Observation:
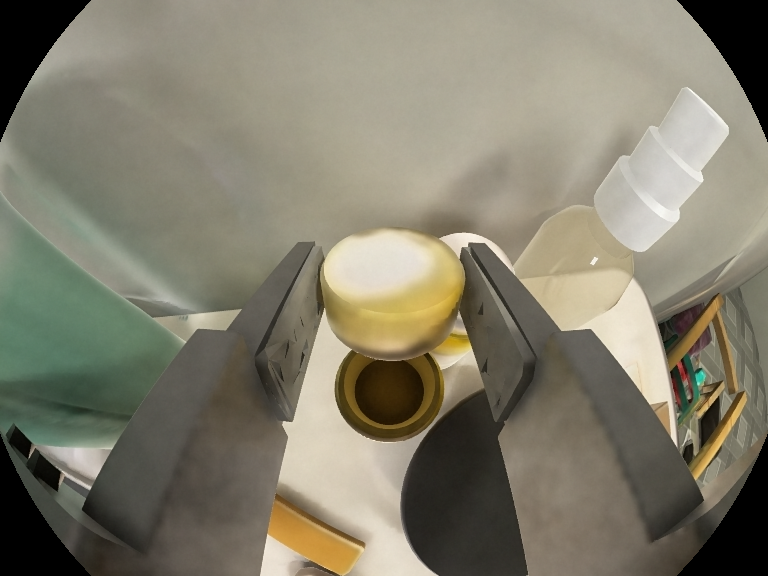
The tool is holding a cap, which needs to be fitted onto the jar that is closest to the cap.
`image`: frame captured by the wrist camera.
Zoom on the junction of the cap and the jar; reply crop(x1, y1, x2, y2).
crop(200, 190, 540, 530)
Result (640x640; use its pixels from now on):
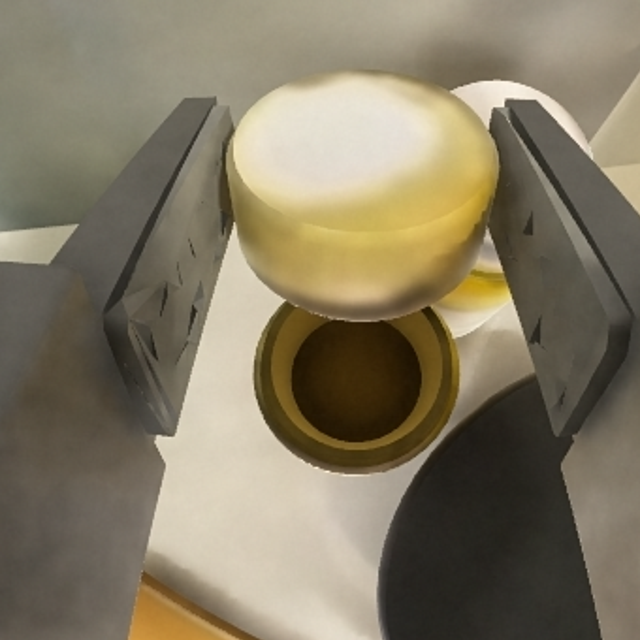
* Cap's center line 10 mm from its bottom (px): (362, 164)
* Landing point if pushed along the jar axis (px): (360, 243)
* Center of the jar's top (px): (356, 365)
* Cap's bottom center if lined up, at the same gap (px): (357, 358)

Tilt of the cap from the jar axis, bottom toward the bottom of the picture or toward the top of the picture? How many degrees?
22° down

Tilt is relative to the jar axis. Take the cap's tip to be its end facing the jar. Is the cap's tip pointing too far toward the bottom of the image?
Yes

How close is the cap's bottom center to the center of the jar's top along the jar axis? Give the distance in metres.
Unclear from nearly end-on: probably 0.002 to 0.013 m. A side view would help.
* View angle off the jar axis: 6°
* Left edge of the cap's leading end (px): (240, 222)
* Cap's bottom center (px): (360, 223)
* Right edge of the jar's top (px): (453, 362)
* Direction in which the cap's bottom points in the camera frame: [0.00, 0.73, 0.68]

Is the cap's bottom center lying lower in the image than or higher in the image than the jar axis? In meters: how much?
0.018 m higher

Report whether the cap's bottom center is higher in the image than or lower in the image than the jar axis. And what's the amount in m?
0.018 m higher
